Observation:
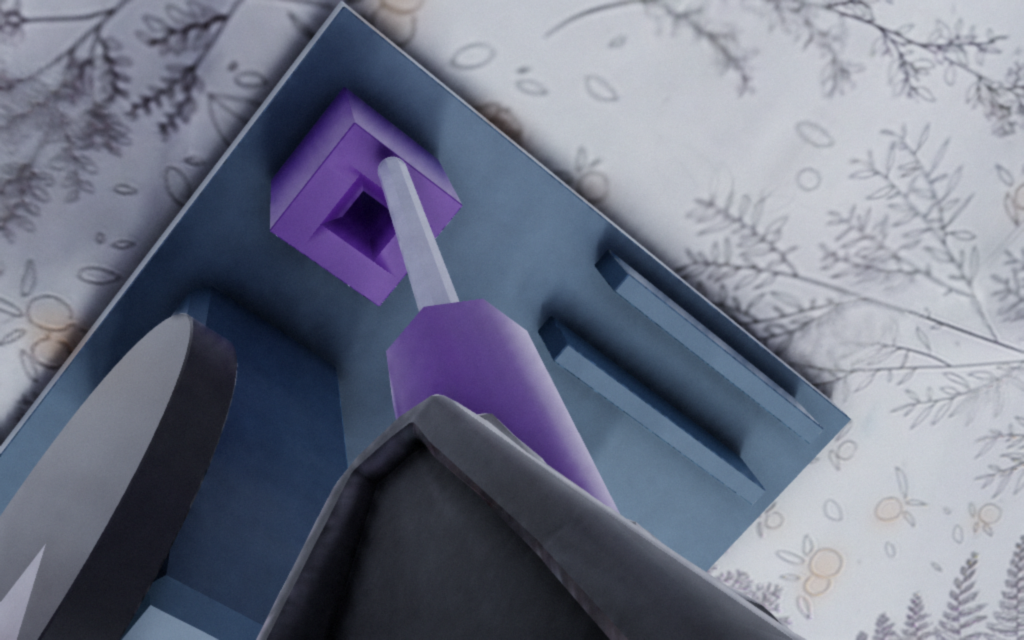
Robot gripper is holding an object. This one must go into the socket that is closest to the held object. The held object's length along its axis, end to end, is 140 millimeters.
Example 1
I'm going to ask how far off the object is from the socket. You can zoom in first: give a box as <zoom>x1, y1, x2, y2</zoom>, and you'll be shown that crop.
<zoom>250, 0, 580, 330</zoom>
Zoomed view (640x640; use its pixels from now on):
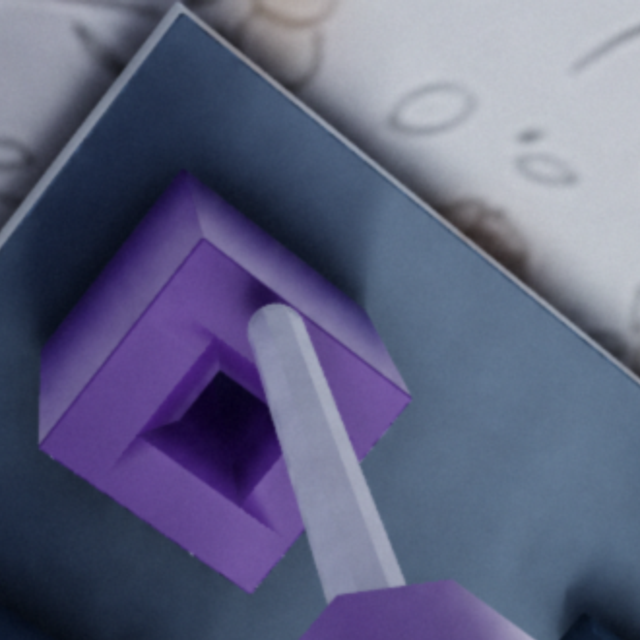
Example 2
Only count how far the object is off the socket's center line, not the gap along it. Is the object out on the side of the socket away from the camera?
No
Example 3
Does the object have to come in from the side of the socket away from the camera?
No
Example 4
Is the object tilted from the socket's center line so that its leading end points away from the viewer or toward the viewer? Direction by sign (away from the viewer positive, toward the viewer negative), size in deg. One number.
-1
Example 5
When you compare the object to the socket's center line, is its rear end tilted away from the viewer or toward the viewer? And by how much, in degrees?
away, 1°
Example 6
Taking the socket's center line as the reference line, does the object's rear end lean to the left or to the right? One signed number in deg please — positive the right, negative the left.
0
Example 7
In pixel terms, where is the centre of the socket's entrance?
(227, 422)
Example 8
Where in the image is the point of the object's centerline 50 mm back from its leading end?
(336, 506)
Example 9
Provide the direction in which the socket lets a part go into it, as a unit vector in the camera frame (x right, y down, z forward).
[-0.19, -0.38, 0.90]
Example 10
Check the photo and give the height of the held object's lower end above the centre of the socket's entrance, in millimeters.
3 mm
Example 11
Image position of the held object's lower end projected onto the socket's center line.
(229, 431)
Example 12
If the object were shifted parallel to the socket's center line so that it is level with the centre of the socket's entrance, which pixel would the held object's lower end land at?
(271, 317)
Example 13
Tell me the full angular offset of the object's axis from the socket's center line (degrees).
1°
